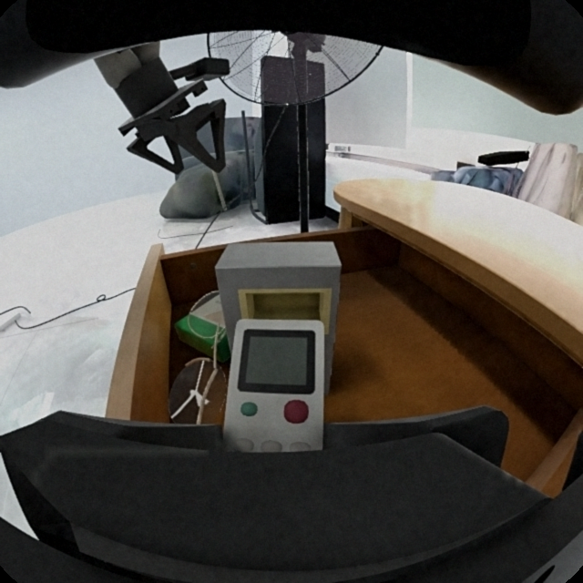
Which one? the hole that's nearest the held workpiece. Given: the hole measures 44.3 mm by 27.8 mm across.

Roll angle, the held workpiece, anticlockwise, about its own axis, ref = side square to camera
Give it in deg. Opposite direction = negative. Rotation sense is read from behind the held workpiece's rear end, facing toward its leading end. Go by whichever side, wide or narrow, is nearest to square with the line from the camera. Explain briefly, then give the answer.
Across its leading end, its midline runs from (243, 329) to (321, 331)
Square to the camera, that would run from (242, 327) to (321, 332)
So it's rolled about 6° anticlockwise
Answer: 6
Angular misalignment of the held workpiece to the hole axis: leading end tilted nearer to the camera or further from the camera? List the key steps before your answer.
If it were straight, the held workpiece would be seen about 39° from end-on
It's seen about 66° from end-on
Its rear end leans 66 - 39 = 27° further from the camera, so its leading end points nearer to the camera
Answer: Nearer
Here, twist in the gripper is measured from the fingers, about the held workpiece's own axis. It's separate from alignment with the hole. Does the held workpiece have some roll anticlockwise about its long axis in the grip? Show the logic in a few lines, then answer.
Across its leading end, its midline runs from (243, 329) to (321, 331)
Square in the fingers, that would run from (242, 327) to (321, 333)
So it's rolled about 7° anticlockwise
Answer: Yes
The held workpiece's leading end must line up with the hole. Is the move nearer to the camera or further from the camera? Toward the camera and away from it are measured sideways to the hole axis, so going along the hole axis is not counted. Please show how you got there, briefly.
Leading end at (281, 330), hole at (285, 313)
Gap along the axis ≈ 26.1 mm
Pushed straight in, it lands at (283, 301)
Its miss has a component of 11.4 px nearer to the camera
Scale that way ≈ 1.43 px/mm
Offset = 11.4 / 1.43 = 8.0 mm
Answer: Further
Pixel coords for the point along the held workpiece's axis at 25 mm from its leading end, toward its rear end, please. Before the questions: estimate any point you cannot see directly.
(278, 379)
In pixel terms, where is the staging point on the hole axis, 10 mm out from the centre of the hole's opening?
(284, 323)
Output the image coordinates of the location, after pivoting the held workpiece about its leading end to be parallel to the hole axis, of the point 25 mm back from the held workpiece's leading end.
(279, 367)
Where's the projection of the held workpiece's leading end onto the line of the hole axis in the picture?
(283, 342)
